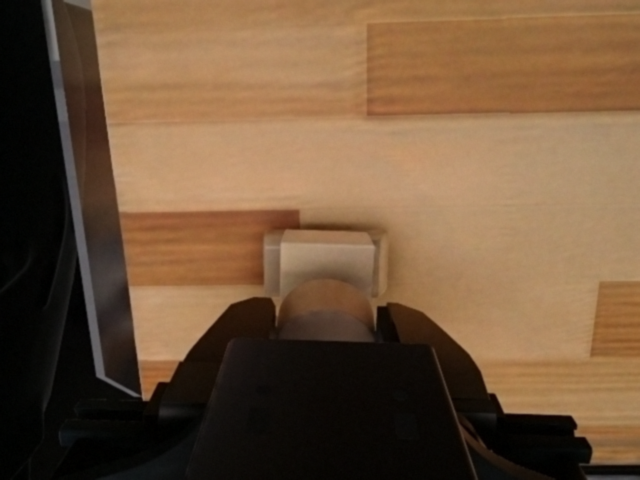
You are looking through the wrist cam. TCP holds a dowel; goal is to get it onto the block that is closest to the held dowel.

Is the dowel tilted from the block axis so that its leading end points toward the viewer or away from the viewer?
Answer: Toward

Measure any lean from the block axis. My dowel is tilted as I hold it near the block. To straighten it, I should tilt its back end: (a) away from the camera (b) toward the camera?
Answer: b

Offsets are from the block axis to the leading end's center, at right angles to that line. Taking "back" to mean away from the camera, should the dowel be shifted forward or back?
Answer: forward

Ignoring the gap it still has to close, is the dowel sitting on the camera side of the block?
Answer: No

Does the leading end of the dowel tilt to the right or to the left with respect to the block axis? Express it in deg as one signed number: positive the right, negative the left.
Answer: -1

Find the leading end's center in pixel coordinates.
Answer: (325, 318)

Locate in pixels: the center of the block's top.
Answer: (326, 288)

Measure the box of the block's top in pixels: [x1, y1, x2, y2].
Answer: [279, 241, 375, 333]

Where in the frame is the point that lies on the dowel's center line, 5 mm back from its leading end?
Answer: (325, 329)

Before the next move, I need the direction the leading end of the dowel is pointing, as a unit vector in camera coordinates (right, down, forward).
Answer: [0.02, -0.47, 0.88]

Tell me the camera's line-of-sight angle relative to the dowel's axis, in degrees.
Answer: 36

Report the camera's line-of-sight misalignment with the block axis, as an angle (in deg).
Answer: 21

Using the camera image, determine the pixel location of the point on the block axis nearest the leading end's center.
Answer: (324, 311)

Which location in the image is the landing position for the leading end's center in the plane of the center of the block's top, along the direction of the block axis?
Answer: (327, 295)
